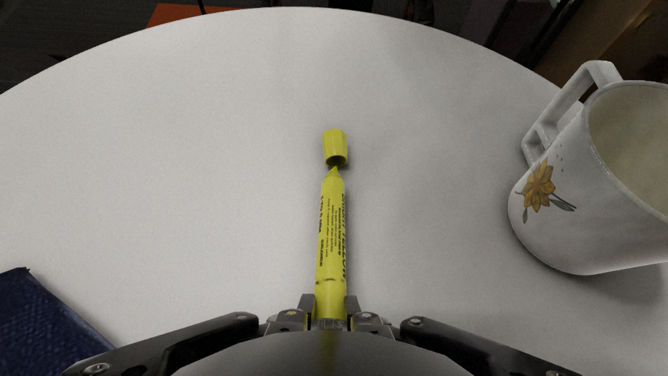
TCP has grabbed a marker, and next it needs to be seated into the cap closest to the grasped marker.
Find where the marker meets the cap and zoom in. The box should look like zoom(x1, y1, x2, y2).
zoom(270, 120, 370, 220)
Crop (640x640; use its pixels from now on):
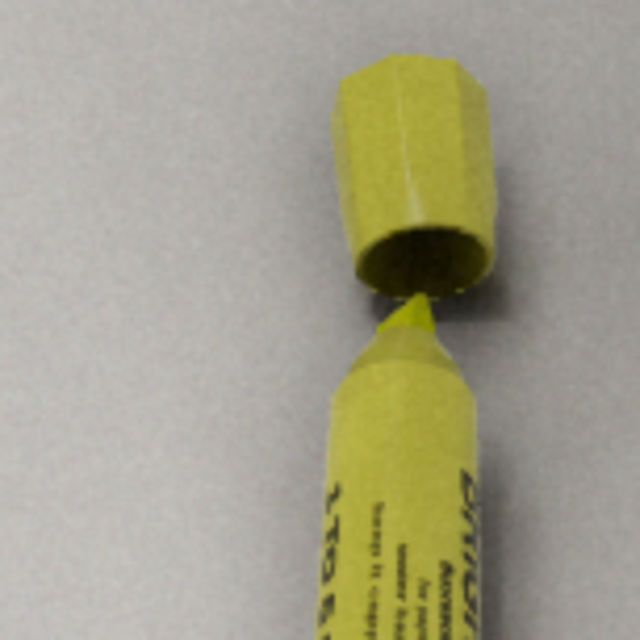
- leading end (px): (410, 299)
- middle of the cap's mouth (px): (424, 264)
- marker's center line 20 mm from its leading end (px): (406, 435)
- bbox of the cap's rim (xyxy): [361, 227, 487, 298]
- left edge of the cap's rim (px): (360, 270)
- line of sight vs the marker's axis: 47 degrees
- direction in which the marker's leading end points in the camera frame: [0.02, -0.77, 0.64]
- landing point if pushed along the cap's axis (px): (406, 266)

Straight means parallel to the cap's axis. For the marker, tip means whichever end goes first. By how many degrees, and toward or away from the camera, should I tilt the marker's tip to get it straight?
11 degrees, toward the camera.

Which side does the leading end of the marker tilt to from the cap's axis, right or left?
right

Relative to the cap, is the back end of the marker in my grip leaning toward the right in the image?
No
